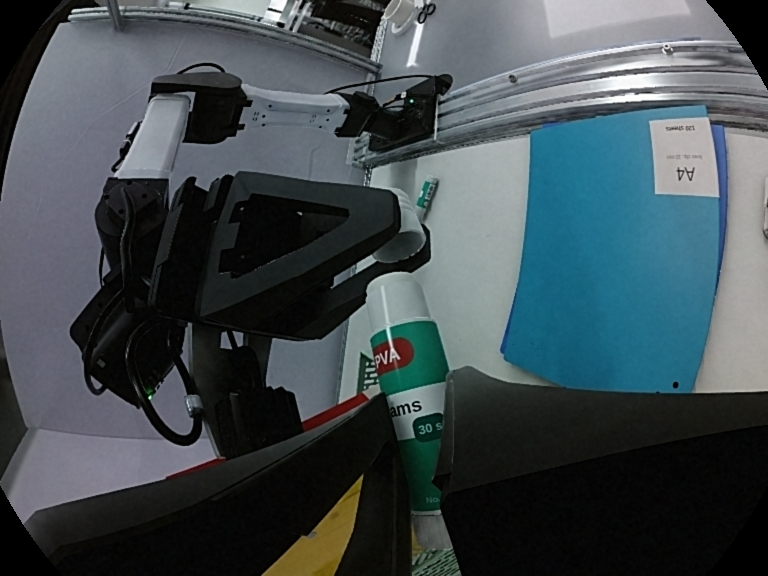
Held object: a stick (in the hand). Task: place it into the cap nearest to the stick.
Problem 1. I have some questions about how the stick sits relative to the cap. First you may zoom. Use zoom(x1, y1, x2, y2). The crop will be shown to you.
zoom(230, 150, 540, 460)
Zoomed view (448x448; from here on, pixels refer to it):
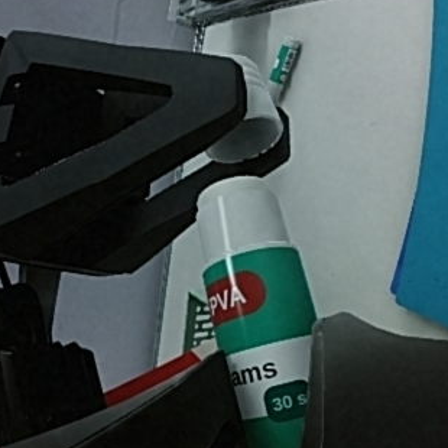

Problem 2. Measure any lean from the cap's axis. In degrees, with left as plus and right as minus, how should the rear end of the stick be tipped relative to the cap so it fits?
-4°

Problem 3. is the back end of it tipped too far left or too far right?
left

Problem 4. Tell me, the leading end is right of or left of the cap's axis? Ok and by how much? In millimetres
left, 6 mm

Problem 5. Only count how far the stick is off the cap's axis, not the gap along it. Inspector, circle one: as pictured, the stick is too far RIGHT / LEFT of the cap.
Left

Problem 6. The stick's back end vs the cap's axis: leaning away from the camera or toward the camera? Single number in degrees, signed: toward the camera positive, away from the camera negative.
1

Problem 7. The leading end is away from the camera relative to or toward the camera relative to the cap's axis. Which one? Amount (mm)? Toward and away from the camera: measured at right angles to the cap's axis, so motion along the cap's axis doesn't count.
toward, 6 mm

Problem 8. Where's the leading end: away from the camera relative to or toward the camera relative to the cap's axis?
toward

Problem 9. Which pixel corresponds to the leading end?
(233, 193)

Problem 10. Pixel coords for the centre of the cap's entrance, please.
(244, 140)

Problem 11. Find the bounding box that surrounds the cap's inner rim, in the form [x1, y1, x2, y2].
[208, 117, 279, 160]

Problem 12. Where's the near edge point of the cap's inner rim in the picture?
(238, 120)

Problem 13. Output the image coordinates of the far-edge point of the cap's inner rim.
(249, 157)

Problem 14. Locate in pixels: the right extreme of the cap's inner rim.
(279, 128)

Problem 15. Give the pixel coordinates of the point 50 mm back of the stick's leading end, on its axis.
(292, 436)

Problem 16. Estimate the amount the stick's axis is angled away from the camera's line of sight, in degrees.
64°

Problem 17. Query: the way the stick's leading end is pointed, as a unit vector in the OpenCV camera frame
[-0.21, -0.88, 0.43]

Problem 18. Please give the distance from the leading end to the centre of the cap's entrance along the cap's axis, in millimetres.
15 mm
